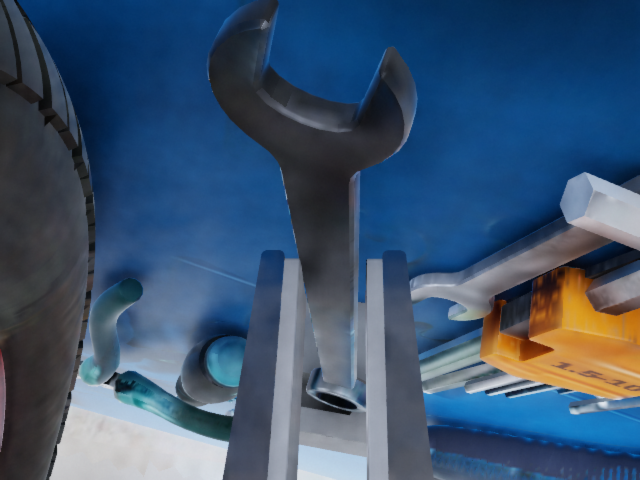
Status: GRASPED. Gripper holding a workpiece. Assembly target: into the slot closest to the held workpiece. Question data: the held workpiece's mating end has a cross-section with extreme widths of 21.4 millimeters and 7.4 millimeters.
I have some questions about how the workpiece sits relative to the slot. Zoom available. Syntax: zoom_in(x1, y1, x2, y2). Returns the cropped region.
zoom_in(240, 290, 430, 480)
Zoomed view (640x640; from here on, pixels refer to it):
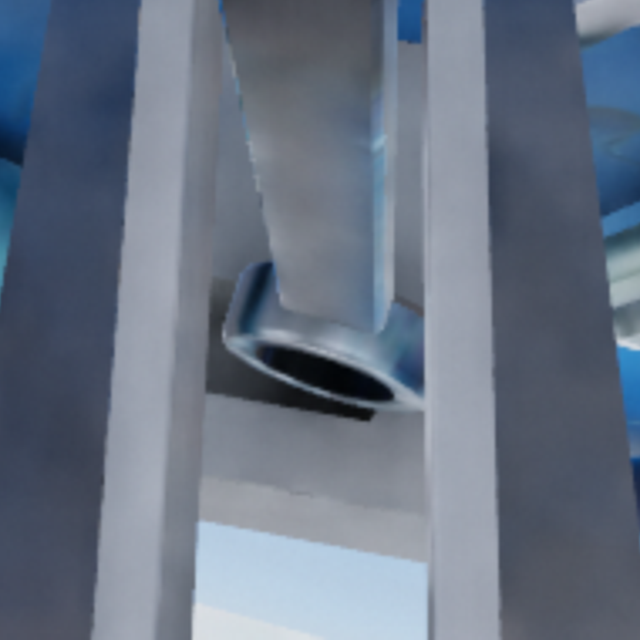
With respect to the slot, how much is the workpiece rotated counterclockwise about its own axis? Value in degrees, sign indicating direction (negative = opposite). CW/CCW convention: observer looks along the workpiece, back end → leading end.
-6
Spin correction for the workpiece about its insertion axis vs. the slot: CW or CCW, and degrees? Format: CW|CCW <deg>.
CCW 6
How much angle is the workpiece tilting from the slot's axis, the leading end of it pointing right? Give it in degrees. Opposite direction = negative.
-1
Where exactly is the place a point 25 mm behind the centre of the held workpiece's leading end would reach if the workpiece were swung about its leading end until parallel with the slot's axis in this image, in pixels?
(328, 301)
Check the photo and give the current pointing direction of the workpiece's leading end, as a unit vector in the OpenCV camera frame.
[0.06, 0.46, 0.89]
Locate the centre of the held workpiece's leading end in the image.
(340, 364)
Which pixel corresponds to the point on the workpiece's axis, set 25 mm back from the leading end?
(332, 300)
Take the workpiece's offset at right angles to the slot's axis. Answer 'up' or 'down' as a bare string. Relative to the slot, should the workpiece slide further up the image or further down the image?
up
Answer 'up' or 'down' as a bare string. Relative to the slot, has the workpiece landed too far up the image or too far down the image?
down
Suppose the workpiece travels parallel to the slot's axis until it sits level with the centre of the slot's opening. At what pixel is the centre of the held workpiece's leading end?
(342, 374)
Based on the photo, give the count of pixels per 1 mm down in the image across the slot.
9.6
